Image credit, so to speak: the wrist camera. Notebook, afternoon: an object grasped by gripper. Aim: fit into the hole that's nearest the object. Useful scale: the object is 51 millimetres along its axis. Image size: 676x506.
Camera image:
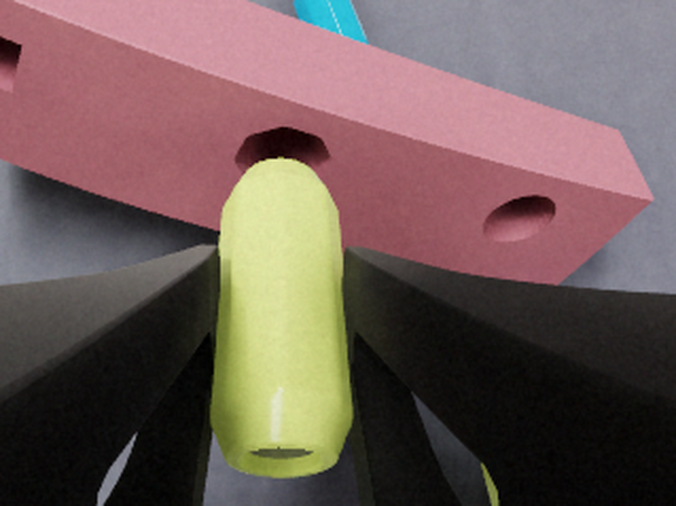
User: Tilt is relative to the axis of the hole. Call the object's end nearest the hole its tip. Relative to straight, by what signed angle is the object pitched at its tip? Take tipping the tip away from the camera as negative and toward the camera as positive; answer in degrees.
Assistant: -5.8°
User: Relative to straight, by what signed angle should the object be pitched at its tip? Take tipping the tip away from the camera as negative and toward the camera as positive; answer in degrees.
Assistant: +5.8°
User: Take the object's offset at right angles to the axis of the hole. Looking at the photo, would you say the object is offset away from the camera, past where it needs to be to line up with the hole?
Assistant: No
